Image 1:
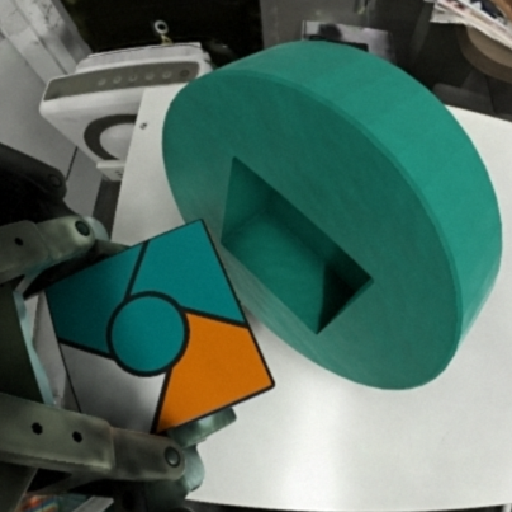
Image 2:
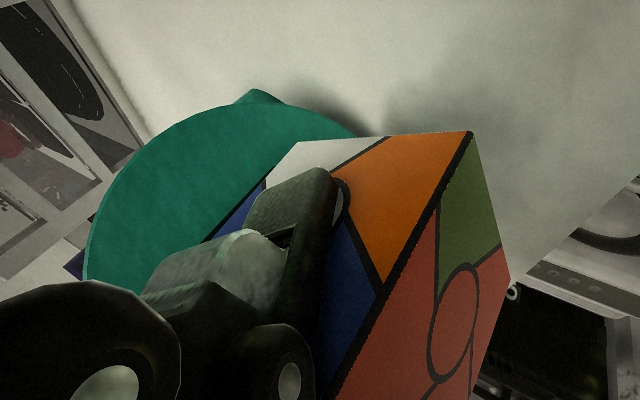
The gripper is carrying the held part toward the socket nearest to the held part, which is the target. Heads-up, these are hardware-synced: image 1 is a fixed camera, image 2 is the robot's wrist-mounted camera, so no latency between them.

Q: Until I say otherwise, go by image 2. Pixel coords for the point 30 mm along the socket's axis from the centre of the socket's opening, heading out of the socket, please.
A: (298, 274)
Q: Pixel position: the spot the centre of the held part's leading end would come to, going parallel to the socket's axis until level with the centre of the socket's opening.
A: (277, 246)
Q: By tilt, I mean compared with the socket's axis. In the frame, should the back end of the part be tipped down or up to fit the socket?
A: up
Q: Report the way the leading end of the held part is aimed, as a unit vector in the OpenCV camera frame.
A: [-0.67, -0.11, 0.74]
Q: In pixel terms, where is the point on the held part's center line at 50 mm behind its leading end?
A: (422, 308)
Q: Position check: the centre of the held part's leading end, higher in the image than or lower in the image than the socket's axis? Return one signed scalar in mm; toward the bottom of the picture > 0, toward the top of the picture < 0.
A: -6.6
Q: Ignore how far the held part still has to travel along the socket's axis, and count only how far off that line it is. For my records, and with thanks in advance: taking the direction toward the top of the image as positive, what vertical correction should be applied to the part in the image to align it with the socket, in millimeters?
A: -6.6 mm
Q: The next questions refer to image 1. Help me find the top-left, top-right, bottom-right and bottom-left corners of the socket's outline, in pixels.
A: (233, 154), (375, 281), (316, 335), (220, 243)
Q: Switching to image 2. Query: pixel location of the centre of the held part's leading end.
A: (293, 254)
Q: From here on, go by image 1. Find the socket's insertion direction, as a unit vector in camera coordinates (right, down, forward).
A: [0.68, -0.66, 0.32]
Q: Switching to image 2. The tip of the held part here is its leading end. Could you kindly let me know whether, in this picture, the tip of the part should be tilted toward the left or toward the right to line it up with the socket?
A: The tip should be tilted toward the right.
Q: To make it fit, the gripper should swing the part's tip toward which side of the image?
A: Right
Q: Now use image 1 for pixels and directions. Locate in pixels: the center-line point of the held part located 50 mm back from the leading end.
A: (115, 369)
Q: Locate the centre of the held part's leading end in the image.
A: (238, 317)
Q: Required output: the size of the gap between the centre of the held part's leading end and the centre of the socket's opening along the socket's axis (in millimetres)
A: 28.2 mm
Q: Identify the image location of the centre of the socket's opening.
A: (281, 257)
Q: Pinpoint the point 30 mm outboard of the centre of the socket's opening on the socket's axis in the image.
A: (225, 307)
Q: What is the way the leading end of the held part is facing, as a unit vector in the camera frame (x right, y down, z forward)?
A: [0.91, -0.38, 0.13]
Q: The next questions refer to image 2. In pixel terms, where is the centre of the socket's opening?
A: (279, 261)
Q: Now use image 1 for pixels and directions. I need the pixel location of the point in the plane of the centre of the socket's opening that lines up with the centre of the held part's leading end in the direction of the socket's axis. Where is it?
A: (288, 271)
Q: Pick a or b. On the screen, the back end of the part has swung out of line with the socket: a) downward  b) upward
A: b
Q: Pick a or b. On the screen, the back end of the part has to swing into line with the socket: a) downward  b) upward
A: a
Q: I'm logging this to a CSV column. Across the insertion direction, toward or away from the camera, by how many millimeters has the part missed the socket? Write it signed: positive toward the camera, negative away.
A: -3.2
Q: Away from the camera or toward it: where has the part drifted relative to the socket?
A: Away from it
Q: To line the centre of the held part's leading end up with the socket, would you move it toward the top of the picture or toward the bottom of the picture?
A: Up
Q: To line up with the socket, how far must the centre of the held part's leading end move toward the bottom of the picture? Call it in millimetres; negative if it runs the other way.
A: -5.9
